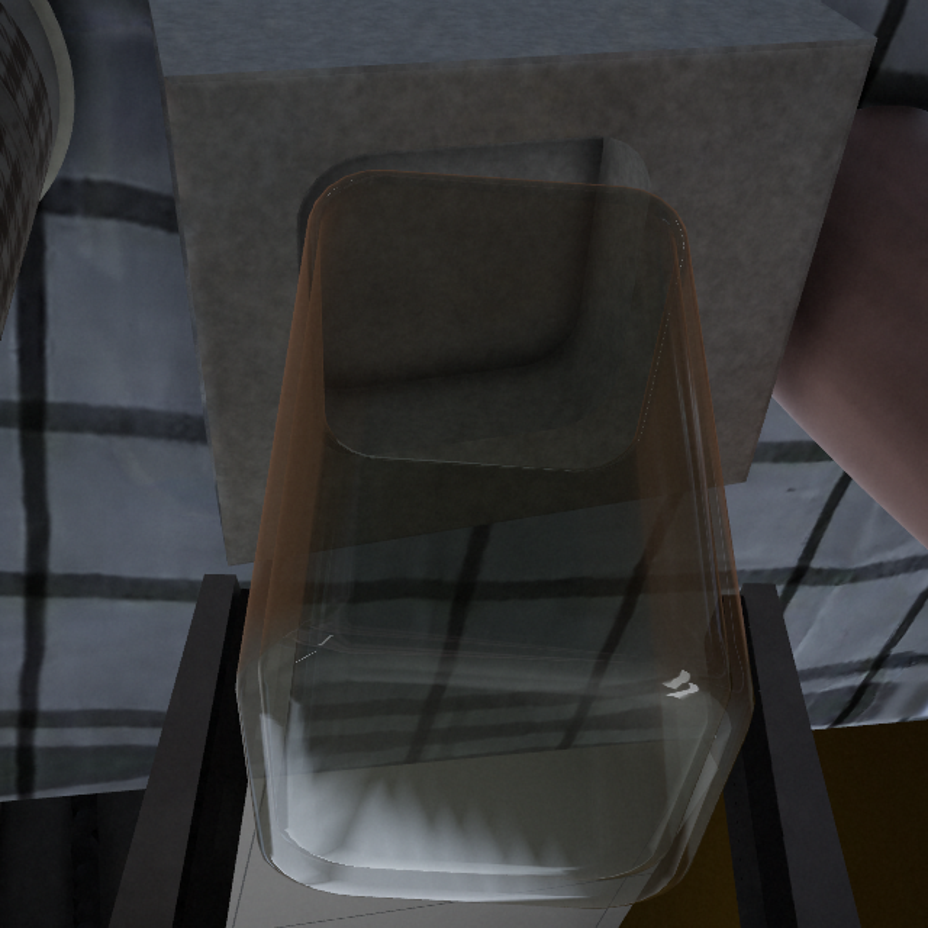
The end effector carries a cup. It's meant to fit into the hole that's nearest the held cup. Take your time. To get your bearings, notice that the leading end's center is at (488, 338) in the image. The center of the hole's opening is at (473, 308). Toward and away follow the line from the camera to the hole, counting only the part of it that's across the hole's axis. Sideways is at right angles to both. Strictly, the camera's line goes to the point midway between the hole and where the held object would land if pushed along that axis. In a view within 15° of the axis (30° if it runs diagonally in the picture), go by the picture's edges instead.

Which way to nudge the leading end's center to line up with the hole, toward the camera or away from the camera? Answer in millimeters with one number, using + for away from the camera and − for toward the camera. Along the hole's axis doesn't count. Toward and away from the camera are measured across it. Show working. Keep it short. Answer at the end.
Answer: Leading end at (488, 338), hole at (473, 308)
Gap along the axis ≈ 11.6 mm
Pushed straight in, it lands at (470, 304)
Its miss has a component of 5.5 px toward the camera
Scale that way ≈ 4.31 px/mm
Offset = 5.5 / 4.31 = 1.3 mm
So: +1.3
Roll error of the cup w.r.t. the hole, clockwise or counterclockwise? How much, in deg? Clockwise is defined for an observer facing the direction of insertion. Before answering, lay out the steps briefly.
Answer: Across its leading end, its midline runs from (310, 326) to (665, 349)
Matched to the hole, that would run from (311, 327) to (665, 348)
So it's rolled about 0°
So: 0°
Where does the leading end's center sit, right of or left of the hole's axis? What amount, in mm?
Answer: left, 0.1 mm
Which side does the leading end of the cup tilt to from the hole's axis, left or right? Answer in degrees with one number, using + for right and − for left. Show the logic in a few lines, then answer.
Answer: Leading end at (488, 338)
50 mm back along its center line: (487, 541)
If it were straight, that would be at (588, 527)
The difference has a component of 95.5 px left
At about 6.85 px/mm, that's 95.5 / 6.85 = 13.9 mm
Its rear end leans asin(13.9 / 50) = 16° that way, so its leading end points right
So: +16
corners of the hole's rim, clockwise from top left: (292, 158), (661, 131), (610, 421), (309, 464)
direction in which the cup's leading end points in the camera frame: [0.02, -0.68, 0.74]
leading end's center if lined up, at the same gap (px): (492, 342)
